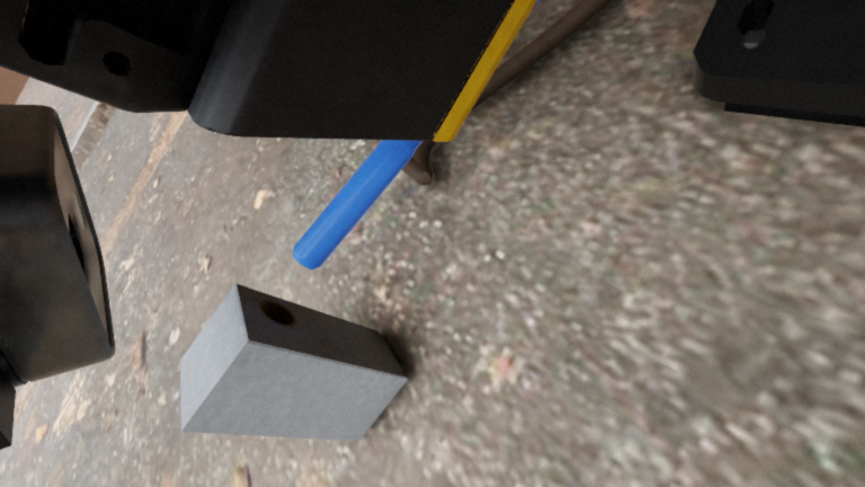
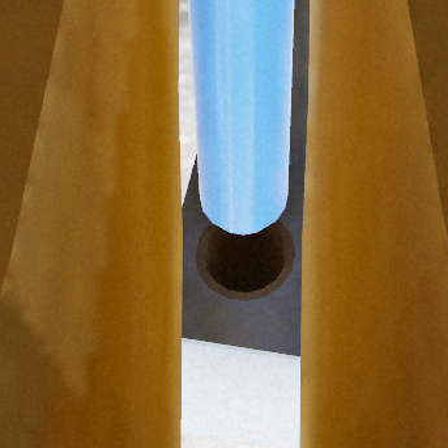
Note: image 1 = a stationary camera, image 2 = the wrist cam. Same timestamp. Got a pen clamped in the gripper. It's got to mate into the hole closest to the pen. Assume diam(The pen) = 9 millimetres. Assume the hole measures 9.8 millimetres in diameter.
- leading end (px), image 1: (303, 261)
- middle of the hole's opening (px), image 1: (278, 313)
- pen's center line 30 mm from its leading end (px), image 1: (372, 178)
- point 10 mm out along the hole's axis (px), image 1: (298, 286)
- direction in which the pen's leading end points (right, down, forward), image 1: [-0.64, 0.76, 0.04]
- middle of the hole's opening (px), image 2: (245, 253)
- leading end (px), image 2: (244, 206)
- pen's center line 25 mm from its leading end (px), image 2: (241, 46)
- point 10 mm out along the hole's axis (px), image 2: (244, 210)
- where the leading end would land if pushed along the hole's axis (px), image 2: (246, 284)
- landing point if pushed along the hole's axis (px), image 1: (266, 311)
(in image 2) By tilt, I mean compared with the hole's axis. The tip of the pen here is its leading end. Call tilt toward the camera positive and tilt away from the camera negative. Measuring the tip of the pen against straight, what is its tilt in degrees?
+4°
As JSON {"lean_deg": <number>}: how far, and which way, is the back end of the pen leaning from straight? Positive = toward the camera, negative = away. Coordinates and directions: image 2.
{"lean_deg": -4}
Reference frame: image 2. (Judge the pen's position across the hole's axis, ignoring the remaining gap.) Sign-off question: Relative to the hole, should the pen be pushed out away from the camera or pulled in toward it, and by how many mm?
Out away from the camera, 4 mm
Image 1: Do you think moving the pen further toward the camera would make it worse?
Yes
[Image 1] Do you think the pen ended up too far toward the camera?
Yes
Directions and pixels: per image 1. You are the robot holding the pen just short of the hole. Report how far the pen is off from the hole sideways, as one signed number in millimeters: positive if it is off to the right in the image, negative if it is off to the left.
-3 mm
